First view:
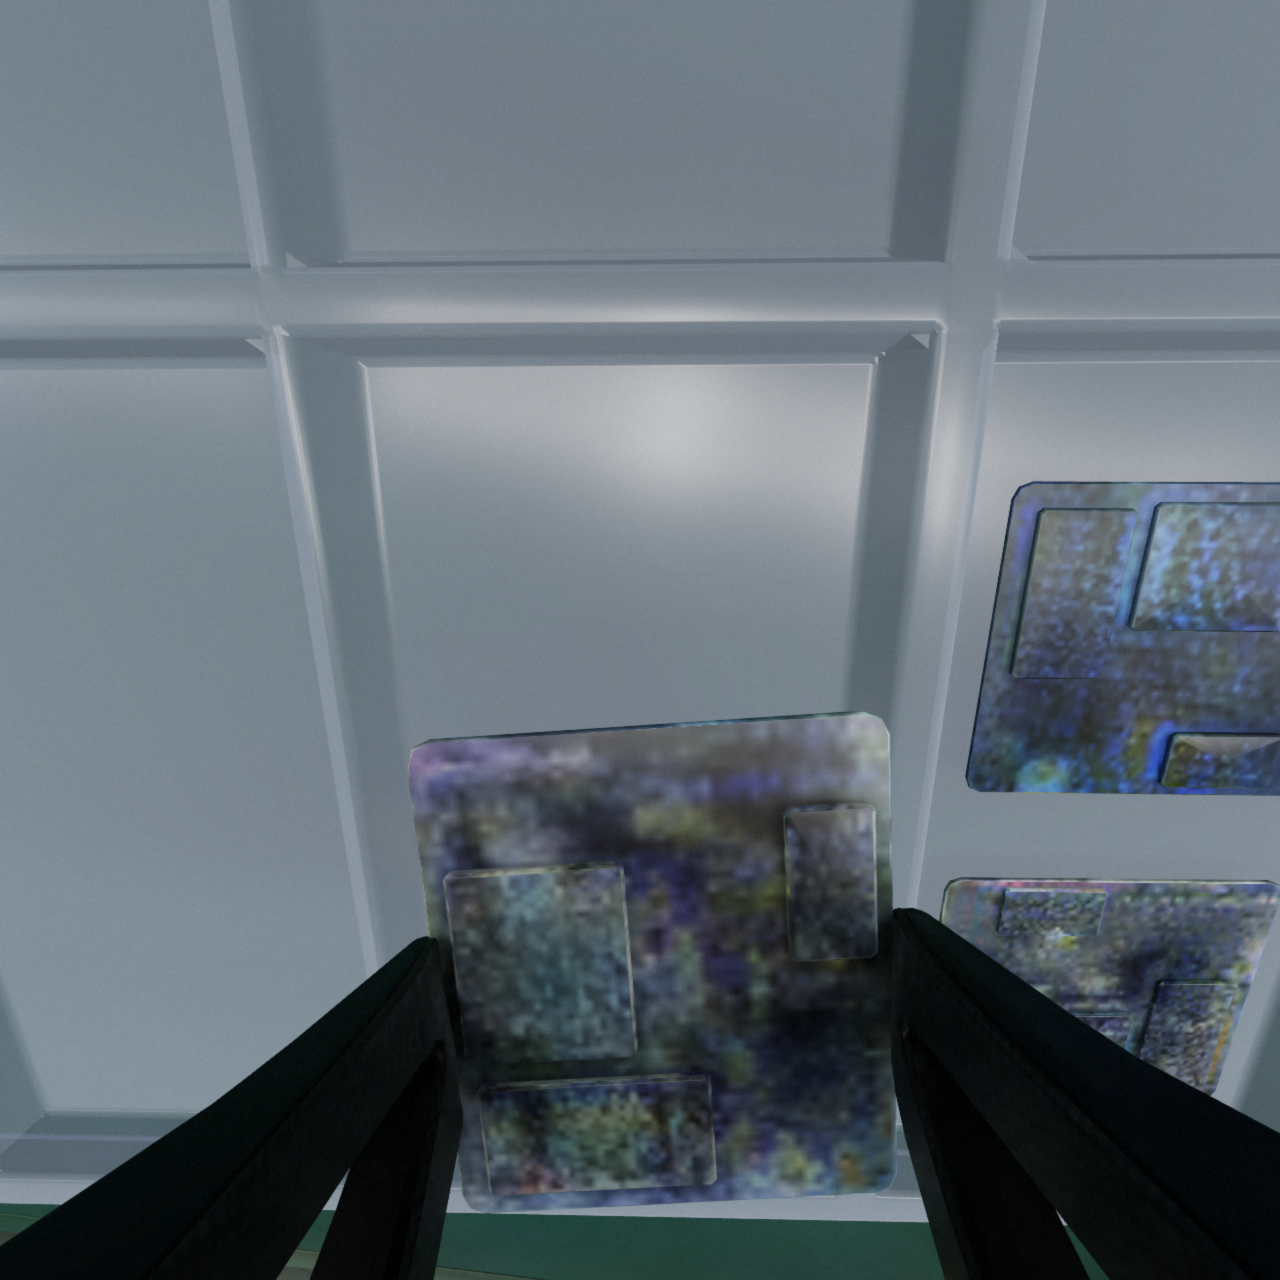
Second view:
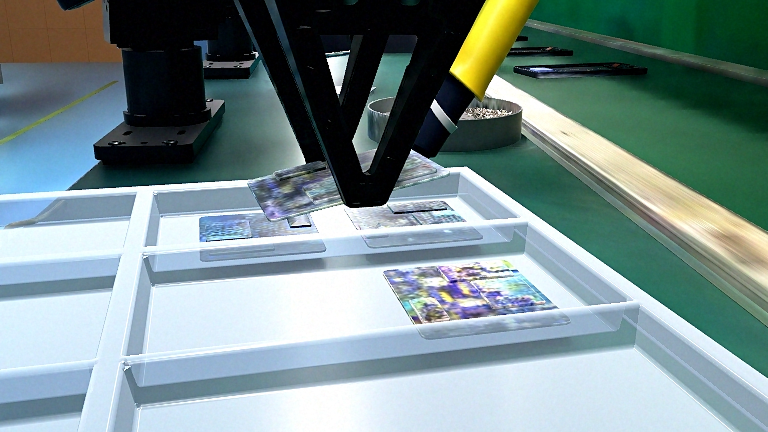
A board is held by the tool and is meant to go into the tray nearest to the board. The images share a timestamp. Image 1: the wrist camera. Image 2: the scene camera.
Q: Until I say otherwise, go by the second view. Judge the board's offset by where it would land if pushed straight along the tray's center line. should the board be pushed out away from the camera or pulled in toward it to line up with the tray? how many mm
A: pulled in toward the camera, 5.7 mm
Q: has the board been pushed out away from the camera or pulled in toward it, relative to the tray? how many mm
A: pushed out away from the camera, 5.7 mm
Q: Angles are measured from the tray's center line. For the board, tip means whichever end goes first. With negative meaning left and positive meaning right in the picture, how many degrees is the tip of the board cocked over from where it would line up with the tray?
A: 9.9°
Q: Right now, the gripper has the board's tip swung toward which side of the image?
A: Right
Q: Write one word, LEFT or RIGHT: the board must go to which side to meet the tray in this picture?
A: RIGHT
